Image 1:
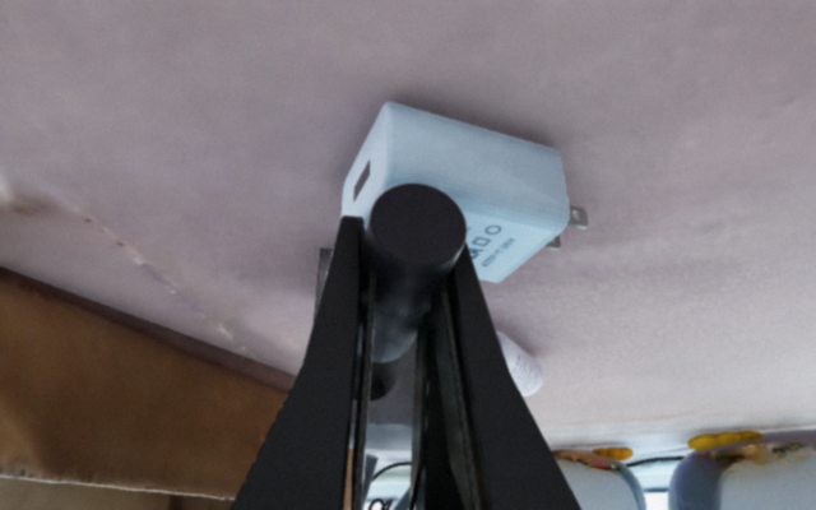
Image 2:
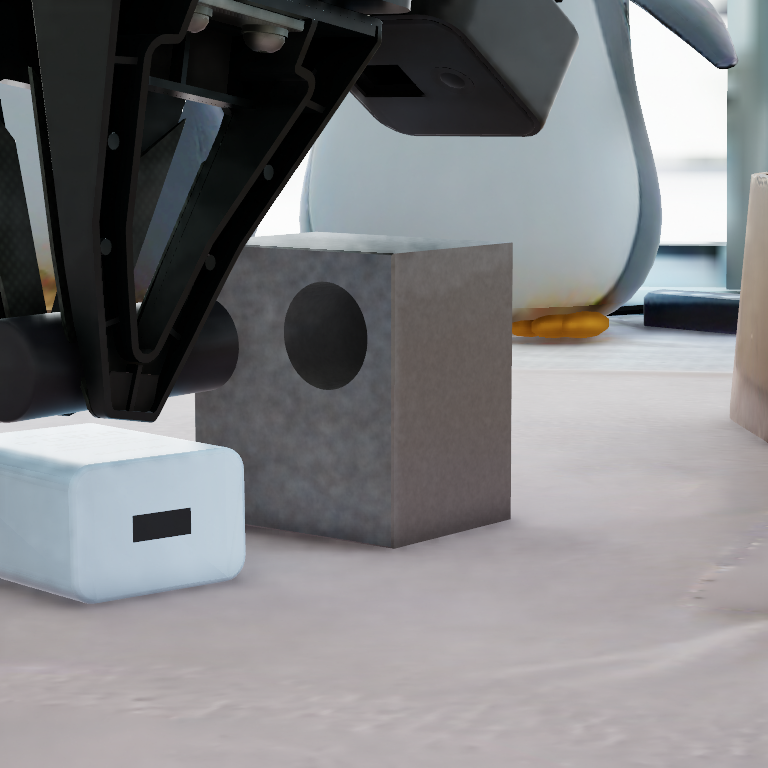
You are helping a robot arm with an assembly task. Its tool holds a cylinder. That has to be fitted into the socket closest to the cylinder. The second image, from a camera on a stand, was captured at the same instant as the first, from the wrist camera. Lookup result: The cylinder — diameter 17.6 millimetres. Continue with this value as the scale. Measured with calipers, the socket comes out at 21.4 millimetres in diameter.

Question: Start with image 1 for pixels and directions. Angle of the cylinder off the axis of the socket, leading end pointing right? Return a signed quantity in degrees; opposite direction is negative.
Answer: 0
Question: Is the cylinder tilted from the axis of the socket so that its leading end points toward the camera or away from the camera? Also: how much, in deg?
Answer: 1° toward
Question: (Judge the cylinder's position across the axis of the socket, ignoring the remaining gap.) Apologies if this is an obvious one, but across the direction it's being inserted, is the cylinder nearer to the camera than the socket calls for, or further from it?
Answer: nearer
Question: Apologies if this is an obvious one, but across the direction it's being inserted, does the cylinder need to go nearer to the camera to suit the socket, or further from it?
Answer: further
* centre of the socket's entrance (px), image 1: (365, 366)
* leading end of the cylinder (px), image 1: (378, 330)
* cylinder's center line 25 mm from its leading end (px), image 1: (395, 286)
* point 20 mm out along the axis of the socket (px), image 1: (373, 343)
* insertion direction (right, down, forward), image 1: [-0.18, 0.48, 0.86]
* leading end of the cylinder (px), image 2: (206, 342)
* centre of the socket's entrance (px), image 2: (325, 335)
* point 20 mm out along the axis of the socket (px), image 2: (257, 344)
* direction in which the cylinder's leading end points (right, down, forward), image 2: [0.63, -0.11, 0.77]
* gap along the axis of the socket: 35 mm
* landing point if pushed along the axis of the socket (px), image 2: (326, 327)
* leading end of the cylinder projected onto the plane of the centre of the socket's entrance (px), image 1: (363, 371)
